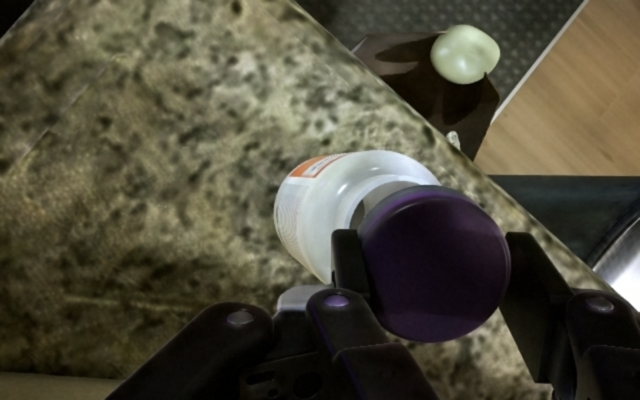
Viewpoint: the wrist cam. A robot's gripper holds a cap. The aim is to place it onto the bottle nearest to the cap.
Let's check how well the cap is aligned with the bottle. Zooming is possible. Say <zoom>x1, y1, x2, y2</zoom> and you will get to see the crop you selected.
<zoom>280, 110, 550, 380</zoom>
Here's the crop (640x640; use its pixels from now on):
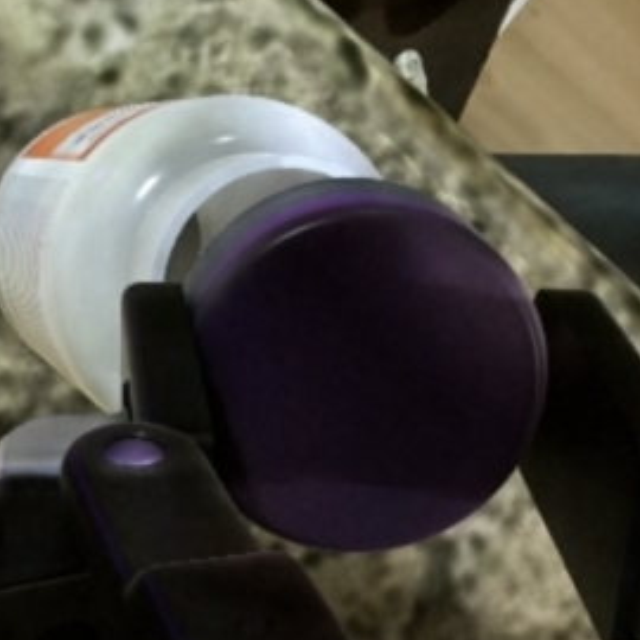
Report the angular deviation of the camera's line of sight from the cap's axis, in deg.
22 degrees
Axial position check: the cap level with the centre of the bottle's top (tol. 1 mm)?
no
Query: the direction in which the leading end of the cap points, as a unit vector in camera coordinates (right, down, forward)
[-0.03, -0.24, 0.97]
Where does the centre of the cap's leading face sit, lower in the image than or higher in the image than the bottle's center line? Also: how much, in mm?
lower, 3.6 mm
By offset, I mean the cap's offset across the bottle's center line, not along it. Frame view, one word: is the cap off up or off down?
down
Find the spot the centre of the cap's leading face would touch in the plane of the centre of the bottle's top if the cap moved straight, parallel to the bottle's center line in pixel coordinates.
x=303, y=331
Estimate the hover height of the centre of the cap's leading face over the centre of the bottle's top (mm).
13.6 mm
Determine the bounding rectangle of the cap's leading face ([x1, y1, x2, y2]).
[168, 175, 514, 505]
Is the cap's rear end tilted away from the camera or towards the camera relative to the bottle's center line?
towards
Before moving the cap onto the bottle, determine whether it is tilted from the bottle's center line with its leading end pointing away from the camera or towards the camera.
away
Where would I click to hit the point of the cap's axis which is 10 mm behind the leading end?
x=359, y=375
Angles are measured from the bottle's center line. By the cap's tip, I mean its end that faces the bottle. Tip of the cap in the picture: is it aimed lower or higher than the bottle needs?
higher
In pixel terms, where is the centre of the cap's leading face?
x=342, y=345
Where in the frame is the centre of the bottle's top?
x=286, y=294
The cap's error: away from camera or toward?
Away from the camera.
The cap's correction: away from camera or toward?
Toward the camera.
